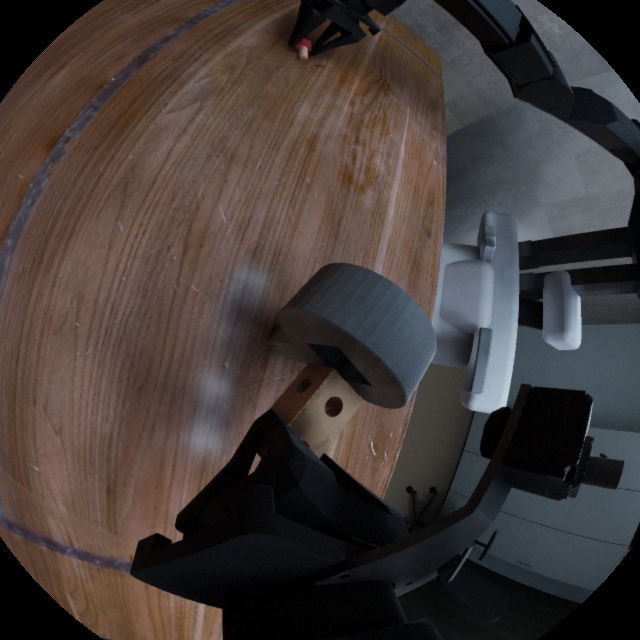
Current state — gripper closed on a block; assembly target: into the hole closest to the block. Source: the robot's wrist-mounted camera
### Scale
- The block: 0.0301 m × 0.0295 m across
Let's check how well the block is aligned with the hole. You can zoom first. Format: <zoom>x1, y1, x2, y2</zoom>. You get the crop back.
<zoom>270, 290, 430, 450</zoom>
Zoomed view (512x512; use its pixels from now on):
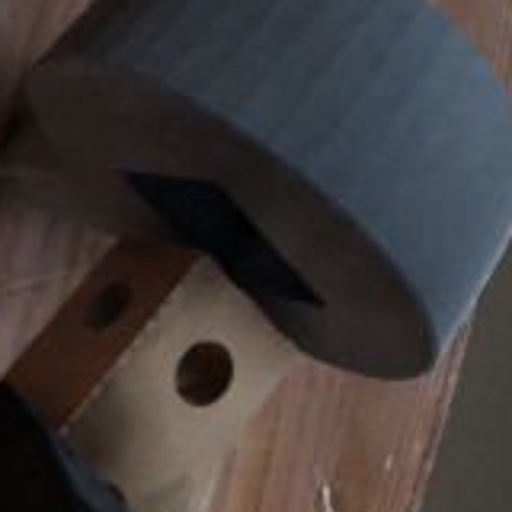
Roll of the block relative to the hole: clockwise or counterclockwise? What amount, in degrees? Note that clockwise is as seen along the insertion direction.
1° counterclockwise
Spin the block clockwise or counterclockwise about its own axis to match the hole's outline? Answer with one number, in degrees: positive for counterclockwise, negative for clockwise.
-1
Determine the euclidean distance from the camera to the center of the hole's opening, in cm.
14.1 cm
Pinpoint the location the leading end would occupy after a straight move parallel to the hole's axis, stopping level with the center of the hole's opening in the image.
(218, 278)
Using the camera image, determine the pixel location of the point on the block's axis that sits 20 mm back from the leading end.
(144, 373)
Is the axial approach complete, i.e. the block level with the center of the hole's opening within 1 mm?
no
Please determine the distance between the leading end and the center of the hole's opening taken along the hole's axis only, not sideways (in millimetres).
3
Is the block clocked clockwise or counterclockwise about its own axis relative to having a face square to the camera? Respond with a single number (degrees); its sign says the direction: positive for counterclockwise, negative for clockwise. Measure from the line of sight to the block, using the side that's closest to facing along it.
-33
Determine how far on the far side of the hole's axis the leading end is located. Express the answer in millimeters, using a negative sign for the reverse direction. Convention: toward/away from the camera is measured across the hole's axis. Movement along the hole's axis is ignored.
22
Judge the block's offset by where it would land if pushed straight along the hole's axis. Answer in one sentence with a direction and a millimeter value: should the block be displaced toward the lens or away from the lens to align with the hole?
It should be displaced 22 mm toward the lens.
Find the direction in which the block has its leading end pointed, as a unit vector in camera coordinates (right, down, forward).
[0.61, -0.70, 0.38]
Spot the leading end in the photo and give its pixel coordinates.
(209, 290)
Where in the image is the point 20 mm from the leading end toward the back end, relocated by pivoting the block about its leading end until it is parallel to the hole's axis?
(144, 374)
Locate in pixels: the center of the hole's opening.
(217, 237)
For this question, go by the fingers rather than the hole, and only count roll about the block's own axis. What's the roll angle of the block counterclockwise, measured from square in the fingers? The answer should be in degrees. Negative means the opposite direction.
-1
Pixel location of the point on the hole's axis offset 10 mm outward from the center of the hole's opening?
(181, 284)
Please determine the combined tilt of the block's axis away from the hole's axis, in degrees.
1
